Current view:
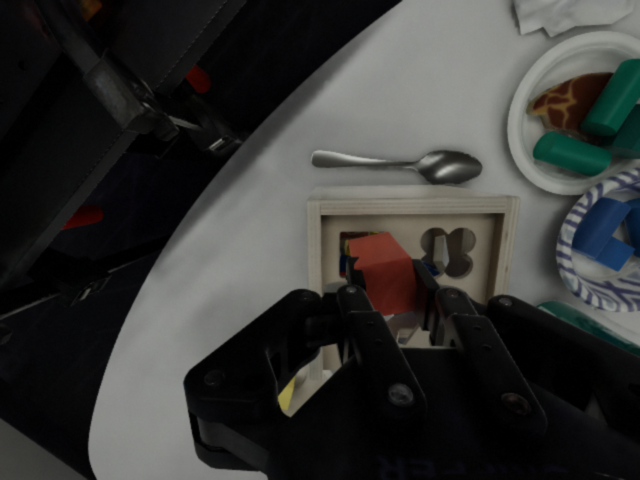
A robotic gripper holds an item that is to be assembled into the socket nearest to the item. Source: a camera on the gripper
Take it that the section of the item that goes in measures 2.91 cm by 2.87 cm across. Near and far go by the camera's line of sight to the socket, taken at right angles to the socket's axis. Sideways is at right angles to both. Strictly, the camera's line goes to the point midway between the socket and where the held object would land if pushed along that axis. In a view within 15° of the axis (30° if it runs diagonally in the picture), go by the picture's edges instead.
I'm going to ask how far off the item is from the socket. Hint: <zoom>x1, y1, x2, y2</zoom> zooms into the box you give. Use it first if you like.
<zoom>330, 180, 460, 310</zoom>
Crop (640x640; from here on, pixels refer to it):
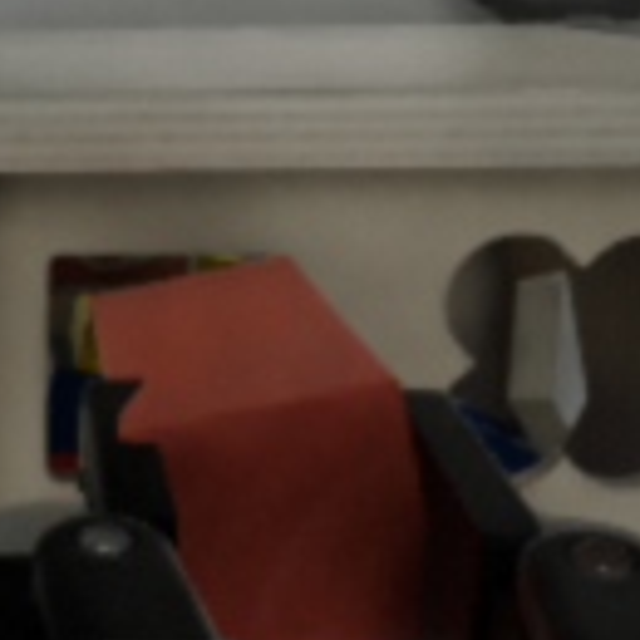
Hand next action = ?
Roll the item 13 degrees clockwise, as seen from its tail end. Move the item 6 mm to the left. Then push it straight in.
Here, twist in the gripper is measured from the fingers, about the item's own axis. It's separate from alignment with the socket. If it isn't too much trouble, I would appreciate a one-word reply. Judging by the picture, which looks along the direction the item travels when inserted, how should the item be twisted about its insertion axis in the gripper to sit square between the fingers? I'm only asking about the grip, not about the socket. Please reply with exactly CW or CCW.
CW
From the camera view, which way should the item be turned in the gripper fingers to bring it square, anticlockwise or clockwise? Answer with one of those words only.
clockwise
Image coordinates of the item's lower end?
[208, 370]
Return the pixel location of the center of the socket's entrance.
[163, 369]
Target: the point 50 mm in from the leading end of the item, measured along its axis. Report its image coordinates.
[266, 501]
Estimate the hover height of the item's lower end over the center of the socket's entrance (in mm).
9 mm
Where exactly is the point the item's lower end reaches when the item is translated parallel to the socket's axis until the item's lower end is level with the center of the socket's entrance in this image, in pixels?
[199, 353]
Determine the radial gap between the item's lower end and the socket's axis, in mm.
6 mm
